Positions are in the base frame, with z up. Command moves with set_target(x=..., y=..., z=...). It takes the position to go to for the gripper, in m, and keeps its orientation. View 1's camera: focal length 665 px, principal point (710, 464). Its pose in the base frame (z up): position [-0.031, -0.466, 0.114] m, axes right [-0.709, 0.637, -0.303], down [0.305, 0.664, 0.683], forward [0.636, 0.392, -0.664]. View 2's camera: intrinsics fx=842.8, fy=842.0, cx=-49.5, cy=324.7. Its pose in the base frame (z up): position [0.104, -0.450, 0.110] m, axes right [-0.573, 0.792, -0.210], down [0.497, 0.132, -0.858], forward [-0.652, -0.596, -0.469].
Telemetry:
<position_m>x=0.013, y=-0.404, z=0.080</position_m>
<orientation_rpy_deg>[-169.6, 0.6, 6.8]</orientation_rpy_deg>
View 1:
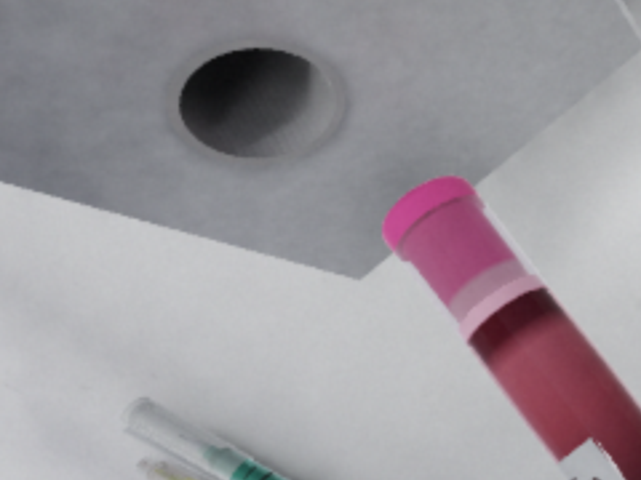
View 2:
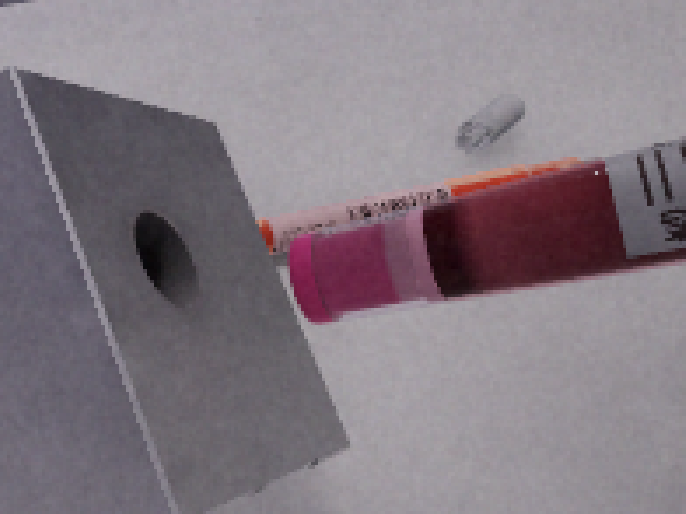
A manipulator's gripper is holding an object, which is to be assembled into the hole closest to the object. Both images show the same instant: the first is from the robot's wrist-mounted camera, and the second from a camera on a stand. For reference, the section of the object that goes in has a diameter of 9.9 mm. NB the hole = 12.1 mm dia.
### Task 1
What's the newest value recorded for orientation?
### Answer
[-169.6, 0.6, 6.8]
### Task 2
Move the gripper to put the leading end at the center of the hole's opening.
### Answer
set_target(x=0.016, y=-0.418, z=0.083)
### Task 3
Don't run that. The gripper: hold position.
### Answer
set_target(x=0.013, y=-0.404, z=0.080)
